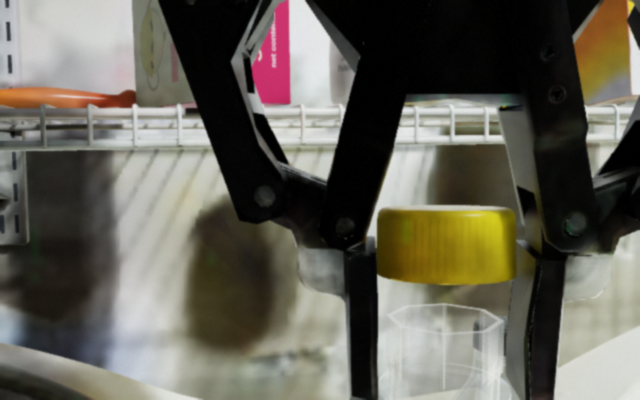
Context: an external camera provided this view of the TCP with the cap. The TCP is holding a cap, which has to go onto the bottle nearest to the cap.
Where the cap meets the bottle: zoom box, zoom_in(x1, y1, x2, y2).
zoom_in(340, 180, 560, 400)
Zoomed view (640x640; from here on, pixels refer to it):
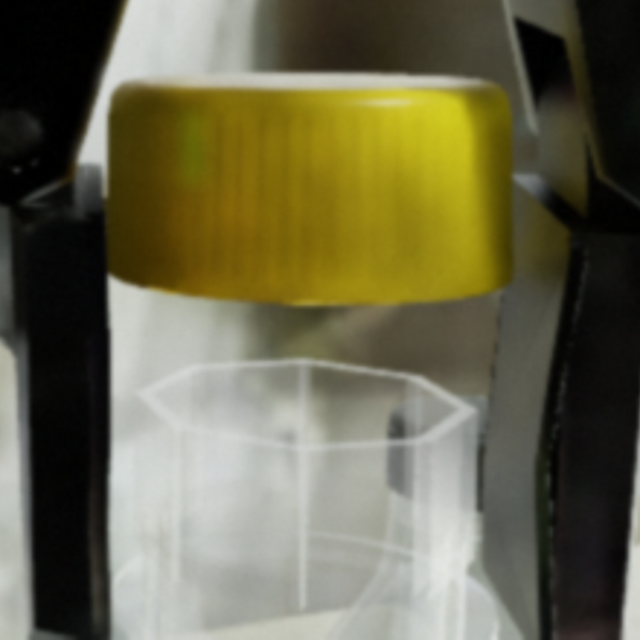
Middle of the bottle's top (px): (303, 400)
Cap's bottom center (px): (305, 273)
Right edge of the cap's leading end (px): (512, 278)
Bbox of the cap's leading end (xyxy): [105, 247, 511, 305]
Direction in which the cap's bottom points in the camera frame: [0.00, 1.00, 0.03]
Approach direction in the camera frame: [0.00, 1.00, 0.09]
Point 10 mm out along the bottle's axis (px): (305, 287)
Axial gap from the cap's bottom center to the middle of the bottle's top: 11.1 mm
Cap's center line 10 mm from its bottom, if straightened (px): (307, 159)
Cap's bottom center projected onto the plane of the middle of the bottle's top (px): (303, 397)
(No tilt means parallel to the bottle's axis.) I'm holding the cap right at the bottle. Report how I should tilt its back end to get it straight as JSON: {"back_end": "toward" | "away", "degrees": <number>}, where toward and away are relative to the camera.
{"back_end": "toward", "degrees": 3}
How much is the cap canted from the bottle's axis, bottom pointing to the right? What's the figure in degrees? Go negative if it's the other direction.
1
